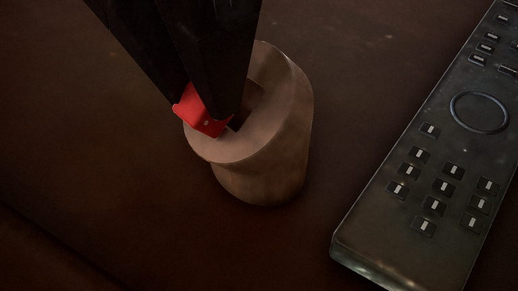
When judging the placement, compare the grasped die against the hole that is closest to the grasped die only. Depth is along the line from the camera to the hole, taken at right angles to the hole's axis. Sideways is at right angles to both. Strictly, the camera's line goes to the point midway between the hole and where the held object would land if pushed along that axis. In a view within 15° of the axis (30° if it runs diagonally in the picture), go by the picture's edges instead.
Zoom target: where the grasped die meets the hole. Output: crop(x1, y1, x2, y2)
crop(130, 10, 320, 200)
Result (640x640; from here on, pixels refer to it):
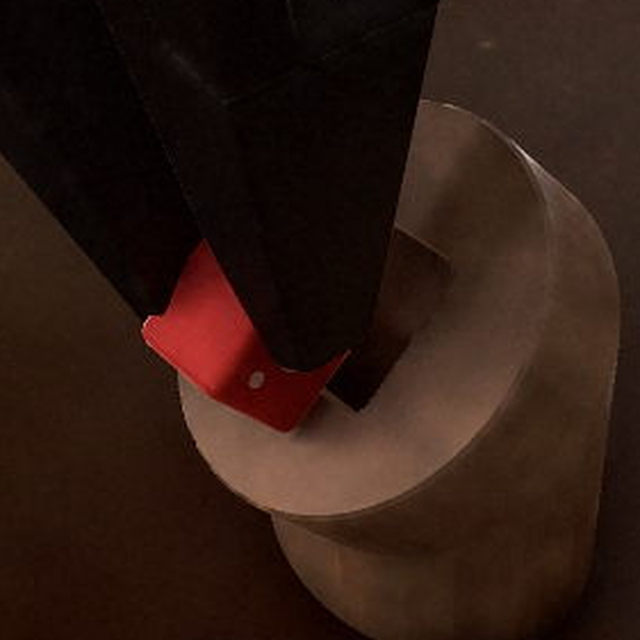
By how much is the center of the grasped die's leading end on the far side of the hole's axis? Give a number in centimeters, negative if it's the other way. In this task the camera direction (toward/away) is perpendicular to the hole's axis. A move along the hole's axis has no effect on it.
+0.27
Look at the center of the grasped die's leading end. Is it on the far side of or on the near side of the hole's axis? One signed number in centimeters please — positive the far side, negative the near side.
+0.27
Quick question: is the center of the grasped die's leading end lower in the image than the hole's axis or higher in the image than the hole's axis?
lower
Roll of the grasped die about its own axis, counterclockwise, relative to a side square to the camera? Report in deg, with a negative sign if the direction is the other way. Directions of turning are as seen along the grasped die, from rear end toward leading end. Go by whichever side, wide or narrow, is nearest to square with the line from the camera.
-7
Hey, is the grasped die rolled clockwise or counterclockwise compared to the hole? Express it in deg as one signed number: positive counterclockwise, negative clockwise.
-2
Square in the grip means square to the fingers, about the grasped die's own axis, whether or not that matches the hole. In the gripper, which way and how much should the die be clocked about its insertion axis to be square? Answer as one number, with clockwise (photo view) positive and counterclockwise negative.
-20°
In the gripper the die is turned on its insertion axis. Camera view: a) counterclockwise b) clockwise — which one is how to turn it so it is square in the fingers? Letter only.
a
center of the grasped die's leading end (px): (292, 354)
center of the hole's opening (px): (351, 302)
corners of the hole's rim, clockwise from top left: (346, 190), (462, 265), (356, 421), (247, 338)
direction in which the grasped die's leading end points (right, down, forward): [0.52, 0.28, 0.81]
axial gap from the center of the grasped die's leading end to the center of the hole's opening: 0.07 cm
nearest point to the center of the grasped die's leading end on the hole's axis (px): (347, 300)
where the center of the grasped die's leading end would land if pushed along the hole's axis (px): (296, 356)
